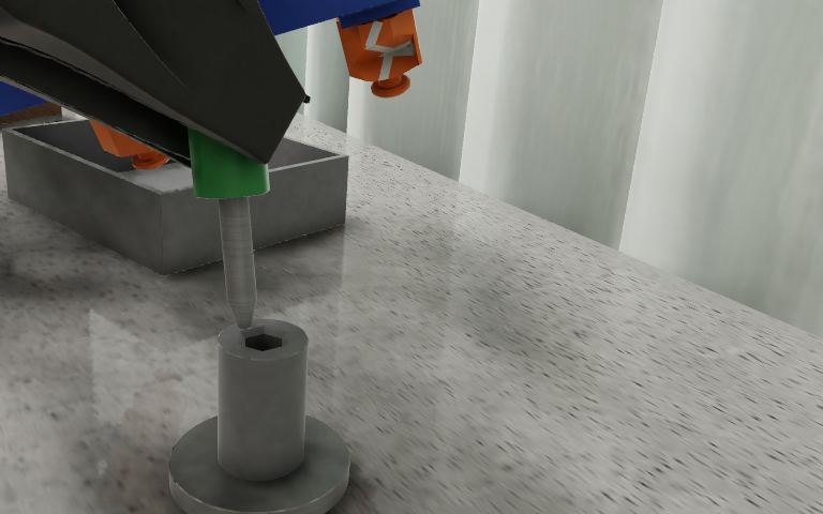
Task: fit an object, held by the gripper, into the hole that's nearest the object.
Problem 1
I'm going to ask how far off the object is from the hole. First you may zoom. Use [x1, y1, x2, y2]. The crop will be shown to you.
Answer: [140, 160, 350, 370]
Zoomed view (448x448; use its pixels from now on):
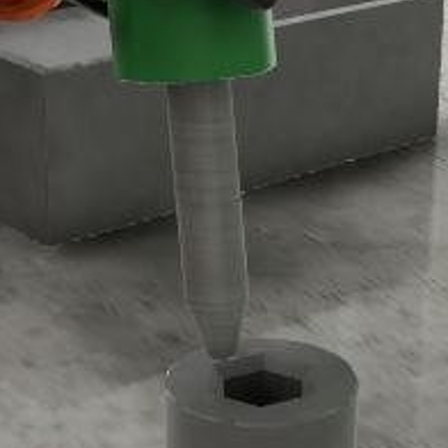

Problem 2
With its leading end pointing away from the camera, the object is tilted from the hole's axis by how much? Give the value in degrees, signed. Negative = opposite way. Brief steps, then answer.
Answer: If it were straight, the object would be seen about 64° from end-on
It's seen about 75° from end-on
Its tail end leans 75 - 64 = 11° further from the camera, so its leading end points nearer to the camera
Final answer: -11

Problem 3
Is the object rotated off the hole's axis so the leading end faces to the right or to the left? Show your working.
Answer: Leading end at (222, 357)
30 mm back along its center line: (198, 92)
If it were straight, that would be at (225, 103)
The difference has a component of 28.1 px to the left
At about 9.51 px/mm, that's 28.1 / 9.51 = 3.0 mm
Its tail end leans asin(3.0 / 30) = 6° that way, so its leading end points to the right
Final answer: right

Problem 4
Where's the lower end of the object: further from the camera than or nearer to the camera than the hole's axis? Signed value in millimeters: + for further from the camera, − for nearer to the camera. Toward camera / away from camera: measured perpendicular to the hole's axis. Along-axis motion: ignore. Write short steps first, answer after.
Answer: Leading end at (222, 357), hole at (262, 379)
Gap along the axis ≈ 4.2 mm
Pushed straight in, it lands at (222, 390)
Its miss has a component of 10.7 px nearer to the camera
Scale that way ≈ 4.04 px/mm
Offset = 10.7 / 4.04 = 2.6 mm
Final answer: -2.6

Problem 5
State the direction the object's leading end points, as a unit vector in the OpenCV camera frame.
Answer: [0.05, 0.98, 0.19]
